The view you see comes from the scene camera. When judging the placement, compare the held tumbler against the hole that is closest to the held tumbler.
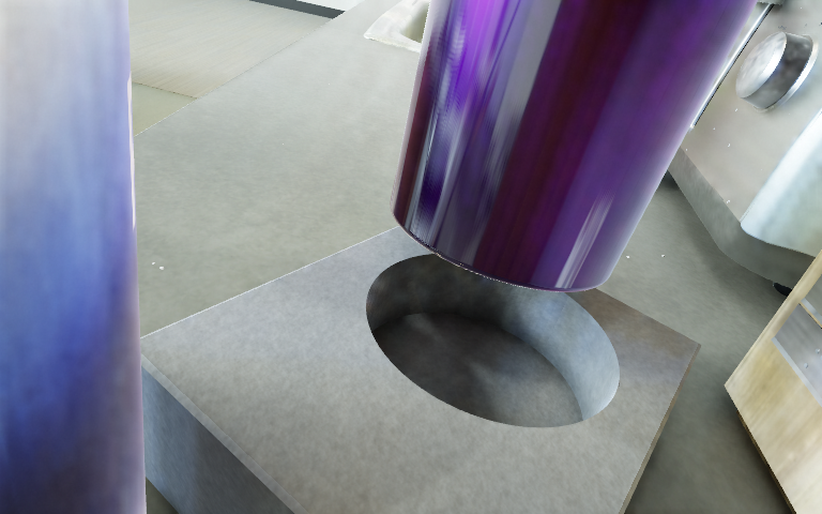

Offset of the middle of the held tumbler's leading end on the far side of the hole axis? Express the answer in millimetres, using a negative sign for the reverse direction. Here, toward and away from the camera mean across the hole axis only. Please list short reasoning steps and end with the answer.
Lower end at (497, 235), hole at (492, 324)
Gap along the axis ≈ 15.7 mm
Pushed straight in, it lands at (482, 277)
Its miss has a component of 40.0 px to the far side
Scale that way ≈ 1.83 px/mm
Offset = 40.0 / 1.83 = 21.9 mm
So: 21.9
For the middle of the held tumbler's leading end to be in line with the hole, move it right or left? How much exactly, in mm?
7.4 mm right
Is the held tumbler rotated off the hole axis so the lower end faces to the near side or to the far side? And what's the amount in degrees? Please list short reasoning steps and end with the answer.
Lower end at (497, 235)
50 mm back along its center line: (558, 64)
If it were straight, that would be at (557, 66)
The difference has a component of 3.6 px to the far side
At about 0.65 px/mm, that's 3.6 / 0.65 = 5.5 mm
Its top leans asin(5.5 / 50) = 6° that way, so its lower end points to the near side
So: 6 deg to the near side
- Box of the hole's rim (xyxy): [366, 253, 619, 427]
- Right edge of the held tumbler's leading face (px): (608, 273)
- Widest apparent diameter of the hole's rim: 266 px
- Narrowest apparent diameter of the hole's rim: 152 px
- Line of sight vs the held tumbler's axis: 70 deg
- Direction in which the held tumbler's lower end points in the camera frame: [-0.25, 0.87, 0.41]
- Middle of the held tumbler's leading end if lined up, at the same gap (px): (510, 278)
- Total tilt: 6 deg
